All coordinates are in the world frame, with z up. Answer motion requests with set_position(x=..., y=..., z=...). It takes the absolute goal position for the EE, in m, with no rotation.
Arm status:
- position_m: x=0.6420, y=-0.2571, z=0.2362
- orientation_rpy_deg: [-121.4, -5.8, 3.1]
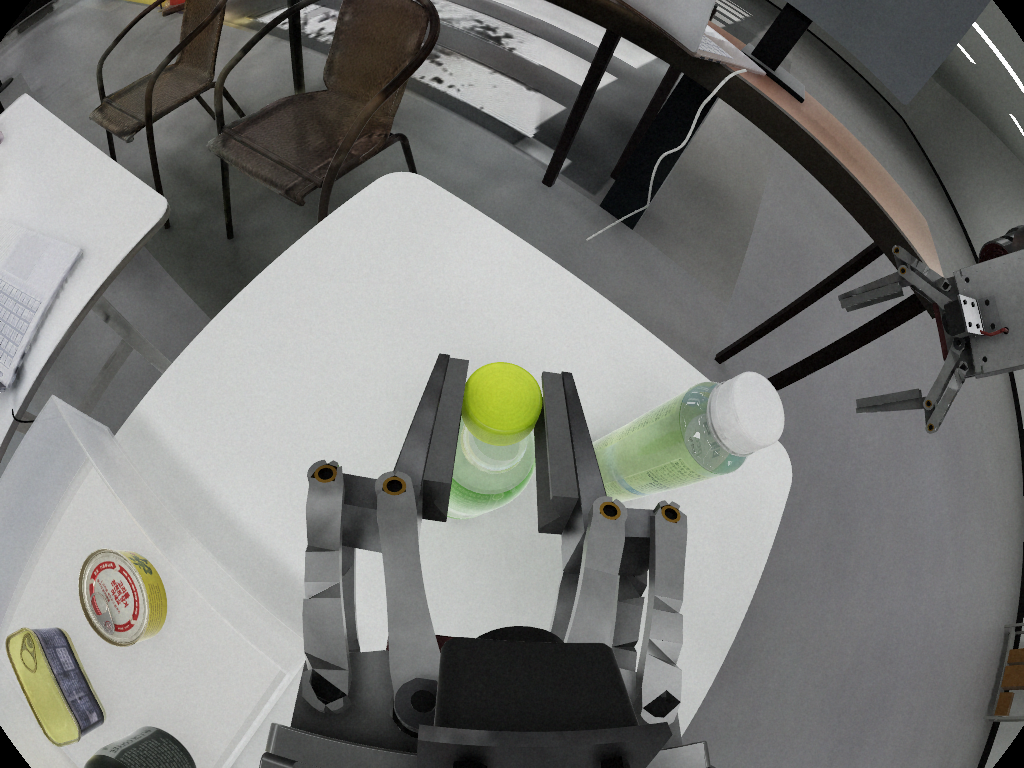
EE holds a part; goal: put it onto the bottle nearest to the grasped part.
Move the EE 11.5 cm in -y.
set_position(x=0.6420, y=-0.3721, z=0.2362)
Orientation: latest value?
[-121.4, -5.8, 3.1]
